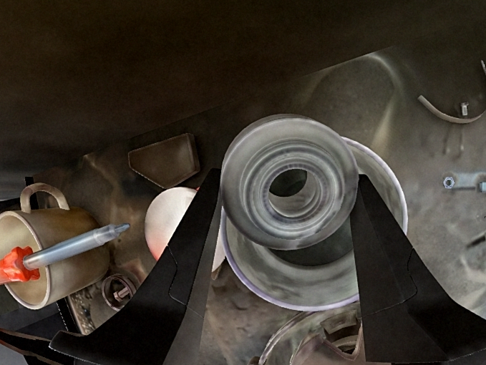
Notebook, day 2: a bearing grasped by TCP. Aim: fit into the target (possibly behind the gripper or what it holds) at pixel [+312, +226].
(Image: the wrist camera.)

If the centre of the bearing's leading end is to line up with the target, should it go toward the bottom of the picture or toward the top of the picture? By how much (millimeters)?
Down, 23.6 mm
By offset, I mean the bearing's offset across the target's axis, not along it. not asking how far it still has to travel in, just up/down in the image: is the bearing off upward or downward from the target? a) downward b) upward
b
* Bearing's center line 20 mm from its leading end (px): [294, 193]
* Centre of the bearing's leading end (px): [285, 176]
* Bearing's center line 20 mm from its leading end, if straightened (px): [280, 177]
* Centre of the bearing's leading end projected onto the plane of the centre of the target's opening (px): [289, 175]
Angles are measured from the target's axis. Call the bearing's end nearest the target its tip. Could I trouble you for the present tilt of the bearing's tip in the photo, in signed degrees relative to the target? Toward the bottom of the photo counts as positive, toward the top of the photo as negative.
-16°
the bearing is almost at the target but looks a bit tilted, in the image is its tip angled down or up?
its tip is angled up.
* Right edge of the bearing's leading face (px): [345, 171]
